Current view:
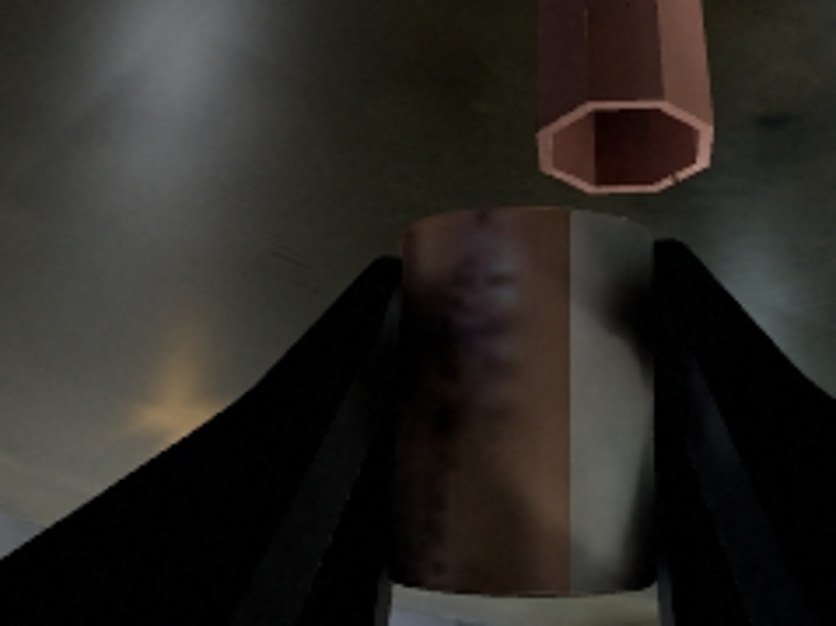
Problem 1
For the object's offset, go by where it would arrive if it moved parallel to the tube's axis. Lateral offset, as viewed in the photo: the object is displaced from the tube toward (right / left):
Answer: Left

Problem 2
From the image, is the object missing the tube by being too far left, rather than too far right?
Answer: Yes

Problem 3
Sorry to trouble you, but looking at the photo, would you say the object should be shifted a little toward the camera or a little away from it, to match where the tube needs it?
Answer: away

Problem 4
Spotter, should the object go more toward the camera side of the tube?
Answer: No

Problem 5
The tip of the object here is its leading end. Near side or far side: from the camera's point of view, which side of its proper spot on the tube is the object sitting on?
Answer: Near side

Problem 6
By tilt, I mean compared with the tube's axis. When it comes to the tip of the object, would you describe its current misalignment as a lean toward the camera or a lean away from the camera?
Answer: Toward
